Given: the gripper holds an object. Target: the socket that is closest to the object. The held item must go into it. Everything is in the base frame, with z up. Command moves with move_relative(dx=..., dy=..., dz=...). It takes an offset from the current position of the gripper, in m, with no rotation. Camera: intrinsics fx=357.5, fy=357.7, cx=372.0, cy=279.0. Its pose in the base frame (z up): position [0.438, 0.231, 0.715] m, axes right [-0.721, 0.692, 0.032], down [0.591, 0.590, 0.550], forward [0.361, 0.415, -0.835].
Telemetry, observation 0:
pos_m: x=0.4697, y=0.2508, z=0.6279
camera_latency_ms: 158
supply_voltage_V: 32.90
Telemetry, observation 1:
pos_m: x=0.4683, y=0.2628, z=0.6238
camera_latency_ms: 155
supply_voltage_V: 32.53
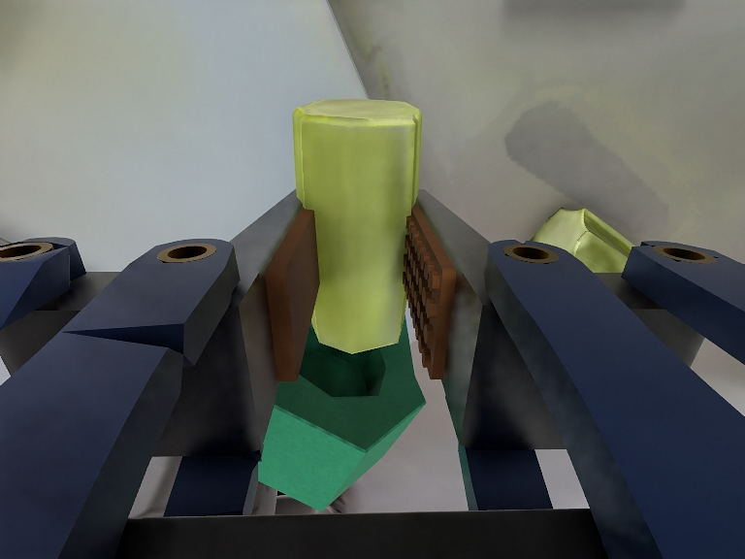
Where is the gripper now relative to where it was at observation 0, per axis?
x=-0.0014, y=0.0120, z=-0.0041
